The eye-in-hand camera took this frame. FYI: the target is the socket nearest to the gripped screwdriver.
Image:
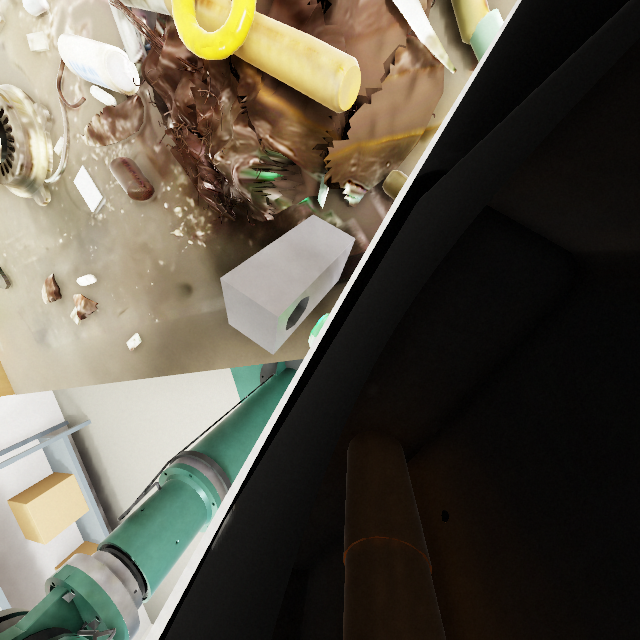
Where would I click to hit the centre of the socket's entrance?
(297, 313)
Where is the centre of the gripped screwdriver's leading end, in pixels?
(316, 326)
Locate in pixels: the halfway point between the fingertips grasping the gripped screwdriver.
(352, 340)
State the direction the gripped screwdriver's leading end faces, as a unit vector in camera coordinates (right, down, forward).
[-0.81, -0.54, 0.22]
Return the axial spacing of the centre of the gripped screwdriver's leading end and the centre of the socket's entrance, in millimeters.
14.2 mm
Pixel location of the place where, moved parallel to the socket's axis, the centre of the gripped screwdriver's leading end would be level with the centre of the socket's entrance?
(297, 313)
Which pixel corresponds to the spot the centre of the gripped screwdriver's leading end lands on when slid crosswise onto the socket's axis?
(317, 325)
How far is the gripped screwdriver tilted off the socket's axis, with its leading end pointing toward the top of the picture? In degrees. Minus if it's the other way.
0.8
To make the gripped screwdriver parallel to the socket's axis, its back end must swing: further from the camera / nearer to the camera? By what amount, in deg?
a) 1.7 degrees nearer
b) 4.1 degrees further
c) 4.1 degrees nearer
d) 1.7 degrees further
b
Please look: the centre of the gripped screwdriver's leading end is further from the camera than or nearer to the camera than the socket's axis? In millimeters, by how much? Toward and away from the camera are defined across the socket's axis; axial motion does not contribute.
Hard to tell from this view: probably between 3.0 mm nearer and 8.0 mm further. I'd look again from closer, or from another side.
